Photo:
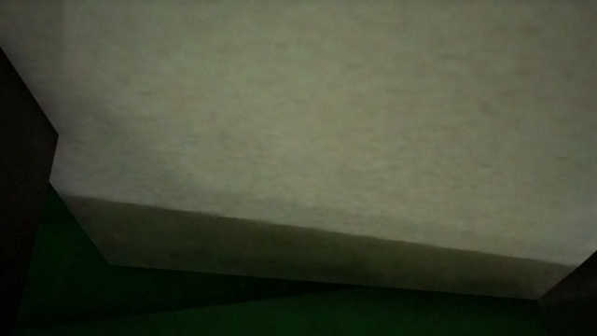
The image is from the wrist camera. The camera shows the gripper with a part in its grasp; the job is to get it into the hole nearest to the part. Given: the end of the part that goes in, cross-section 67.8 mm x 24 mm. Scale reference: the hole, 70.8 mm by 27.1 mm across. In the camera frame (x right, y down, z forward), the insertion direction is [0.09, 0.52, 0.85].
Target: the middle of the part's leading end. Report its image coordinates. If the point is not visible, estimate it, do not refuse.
(326, 213)

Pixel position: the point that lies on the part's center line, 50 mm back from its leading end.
(346, 17)

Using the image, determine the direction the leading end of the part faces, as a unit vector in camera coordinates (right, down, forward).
[0.00, 0.45, 0.90]

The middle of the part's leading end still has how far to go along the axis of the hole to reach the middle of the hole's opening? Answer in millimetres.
12.2 mm

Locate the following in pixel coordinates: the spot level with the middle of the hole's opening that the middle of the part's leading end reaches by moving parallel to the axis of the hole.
(330, 244)

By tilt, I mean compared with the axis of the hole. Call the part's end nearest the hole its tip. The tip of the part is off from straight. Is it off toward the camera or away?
away

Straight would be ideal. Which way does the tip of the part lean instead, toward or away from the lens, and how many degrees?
Away from the lens, 6.1°

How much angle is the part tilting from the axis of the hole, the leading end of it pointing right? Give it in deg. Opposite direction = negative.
-3.2

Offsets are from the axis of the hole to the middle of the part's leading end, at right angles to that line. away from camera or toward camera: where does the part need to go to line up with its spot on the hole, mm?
away from camera, 10.8 mm

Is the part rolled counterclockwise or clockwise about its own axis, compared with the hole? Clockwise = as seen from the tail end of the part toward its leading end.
Clockwise

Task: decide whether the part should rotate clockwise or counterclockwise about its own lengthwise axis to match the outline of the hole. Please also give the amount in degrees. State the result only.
Counterclockwise, 10.3 degrees

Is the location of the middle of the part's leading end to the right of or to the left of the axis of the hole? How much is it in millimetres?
Right, 25.0 mm

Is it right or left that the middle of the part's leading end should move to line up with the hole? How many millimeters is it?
Left, 25.0 mm

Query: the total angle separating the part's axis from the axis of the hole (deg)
6.9 degrees

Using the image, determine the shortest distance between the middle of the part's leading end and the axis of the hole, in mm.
27.3 mm
